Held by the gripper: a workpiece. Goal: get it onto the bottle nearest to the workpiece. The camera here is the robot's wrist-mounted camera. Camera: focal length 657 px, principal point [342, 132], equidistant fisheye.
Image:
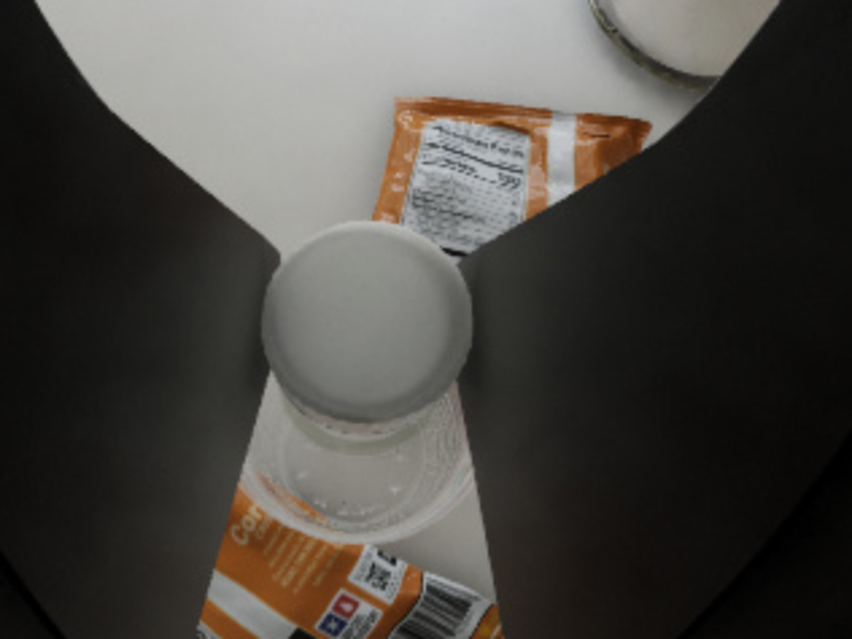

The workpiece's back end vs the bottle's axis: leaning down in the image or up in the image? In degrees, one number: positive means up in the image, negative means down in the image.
-1.6
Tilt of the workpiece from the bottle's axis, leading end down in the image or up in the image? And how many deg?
Up, 1.6°
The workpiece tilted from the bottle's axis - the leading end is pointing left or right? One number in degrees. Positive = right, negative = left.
0.6
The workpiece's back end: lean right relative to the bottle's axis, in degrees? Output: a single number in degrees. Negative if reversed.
-0.6
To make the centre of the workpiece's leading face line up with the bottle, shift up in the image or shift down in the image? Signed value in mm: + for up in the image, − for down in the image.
-0.6
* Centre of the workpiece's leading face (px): [365, 342]
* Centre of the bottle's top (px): [360, 374]
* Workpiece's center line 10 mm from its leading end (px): [367, 325]
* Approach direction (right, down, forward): [0.00, 0.54, 0.84]
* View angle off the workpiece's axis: 13.2°
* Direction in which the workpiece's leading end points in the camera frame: [0.01, 0.52, 0.85]
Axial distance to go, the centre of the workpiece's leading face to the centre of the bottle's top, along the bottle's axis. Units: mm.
Hard to tell from nearly end-on: about 17 to 30 mm. A side view would help.
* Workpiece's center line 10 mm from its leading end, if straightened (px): [368, 323]
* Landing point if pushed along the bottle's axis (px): [361, 371]
